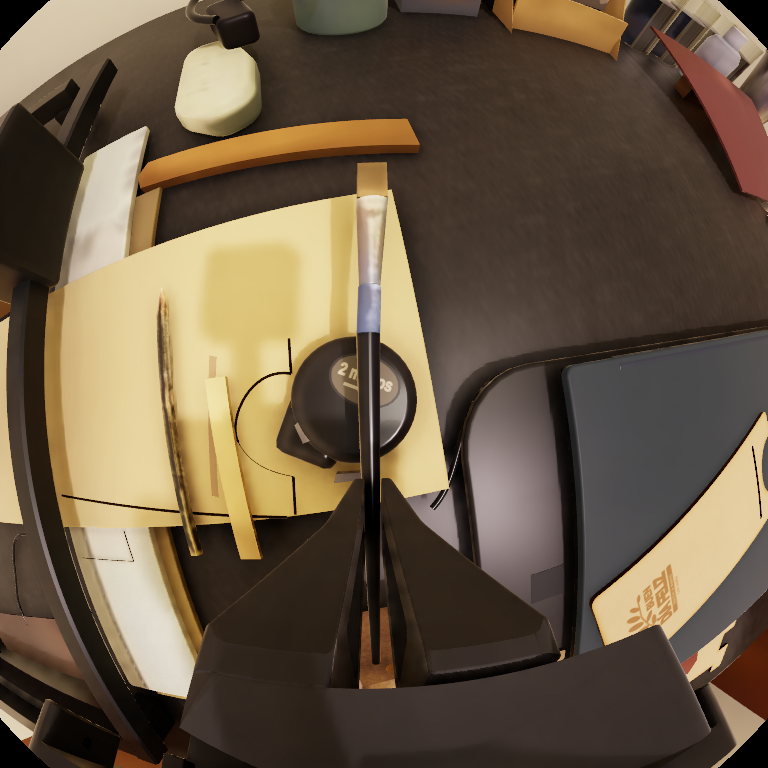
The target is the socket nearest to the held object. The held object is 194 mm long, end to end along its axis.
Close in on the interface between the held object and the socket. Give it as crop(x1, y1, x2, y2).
crop(330, 600, 430, 700)
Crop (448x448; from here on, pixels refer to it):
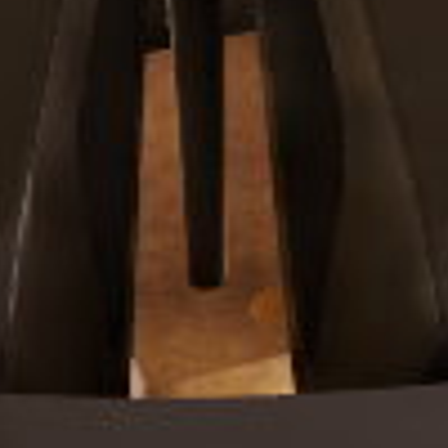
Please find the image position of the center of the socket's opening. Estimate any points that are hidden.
(285,305)
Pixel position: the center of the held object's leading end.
(206,278)
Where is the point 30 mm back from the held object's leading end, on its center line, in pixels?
(201,25)
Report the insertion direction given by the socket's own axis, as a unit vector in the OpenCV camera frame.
[0.08, 0.99, -0.08]
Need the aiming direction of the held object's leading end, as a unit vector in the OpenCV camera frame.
[0.01, 1.00, -0.03]
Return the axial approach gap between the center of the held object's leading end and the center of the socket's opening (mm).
2.1 mm
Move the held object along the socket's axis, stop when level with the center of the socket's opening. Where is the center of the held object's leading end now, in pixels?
(208,293)
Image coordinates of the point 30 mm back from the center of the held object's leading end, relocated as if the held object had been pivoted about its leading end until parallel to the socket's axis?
(173,17)
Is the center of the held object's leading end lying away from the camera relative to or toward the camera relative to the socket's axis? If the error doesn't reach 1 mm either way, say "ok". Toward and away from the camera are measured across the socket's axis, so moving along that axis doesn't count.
Away
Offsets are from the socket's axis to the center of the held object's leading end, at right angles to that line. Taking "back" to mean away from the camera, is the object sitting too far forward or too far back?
too far back
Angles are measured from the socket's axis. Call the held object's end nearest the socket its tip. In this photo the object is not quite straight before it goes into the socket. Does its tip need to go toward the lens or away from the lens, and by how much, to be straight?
Toward the lens, 3°
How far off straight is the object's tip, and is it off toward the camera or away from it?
3°, away from the camera
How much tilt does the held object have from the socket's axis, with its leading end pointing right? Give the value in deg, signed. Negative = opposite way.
-4
